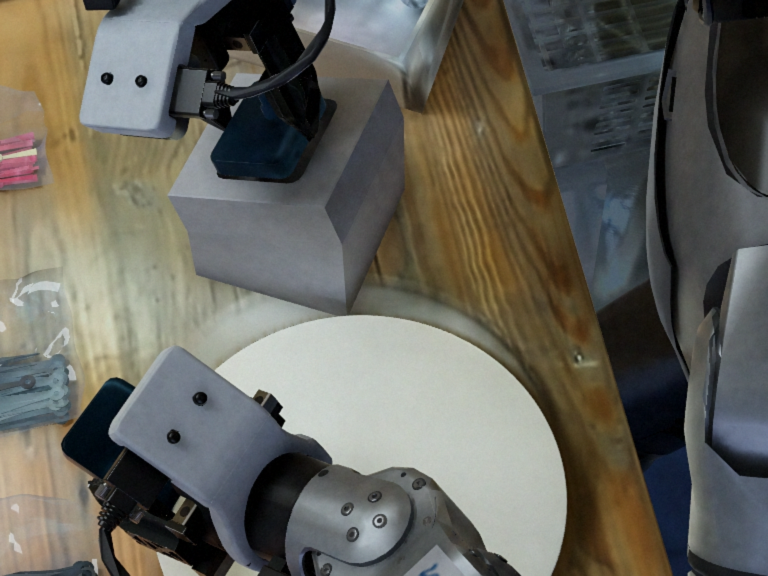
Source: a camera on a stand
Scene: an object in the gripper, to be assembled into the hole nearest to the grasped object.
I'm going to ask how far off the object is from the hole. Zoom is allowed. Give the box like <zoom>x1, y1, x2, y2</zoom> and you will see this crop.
<zoom>110, 0, 360, 250</zoom>
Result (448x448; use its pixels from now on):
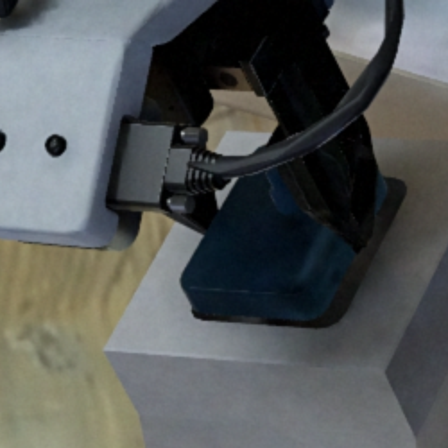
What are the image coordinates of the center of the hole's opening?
x=302, y=243
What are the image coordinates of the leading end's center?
x=293, y=242
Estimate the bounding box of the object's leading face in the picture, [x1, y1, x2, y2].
[185, 167, 399, 323]
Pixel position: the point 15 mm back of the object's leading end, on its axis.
x=274, y=206
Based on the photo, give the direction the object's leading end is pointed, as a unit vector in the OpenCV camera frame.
[0.32, 0.63, 0.71]
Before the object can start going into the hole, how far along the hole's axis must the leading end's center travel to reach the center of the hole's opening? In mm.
2.6 mm
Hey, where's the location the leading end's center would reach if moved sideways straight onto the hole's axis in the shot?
x=299, y=237
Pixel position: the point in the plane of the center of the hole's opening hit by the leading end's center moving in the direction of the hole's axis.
x=296, y=248
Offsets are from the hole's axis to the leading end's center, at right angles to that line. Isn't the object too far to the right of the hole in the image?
No
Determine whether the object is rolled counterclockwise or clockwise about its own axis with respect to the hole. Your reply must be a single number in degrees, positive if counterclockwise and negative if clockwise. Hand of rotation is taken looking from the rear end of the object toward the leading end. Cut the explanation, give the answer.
-0.9
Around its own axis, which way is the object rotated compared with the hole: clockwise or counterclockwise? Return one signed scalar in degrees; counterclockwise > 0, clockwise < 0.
-0.9
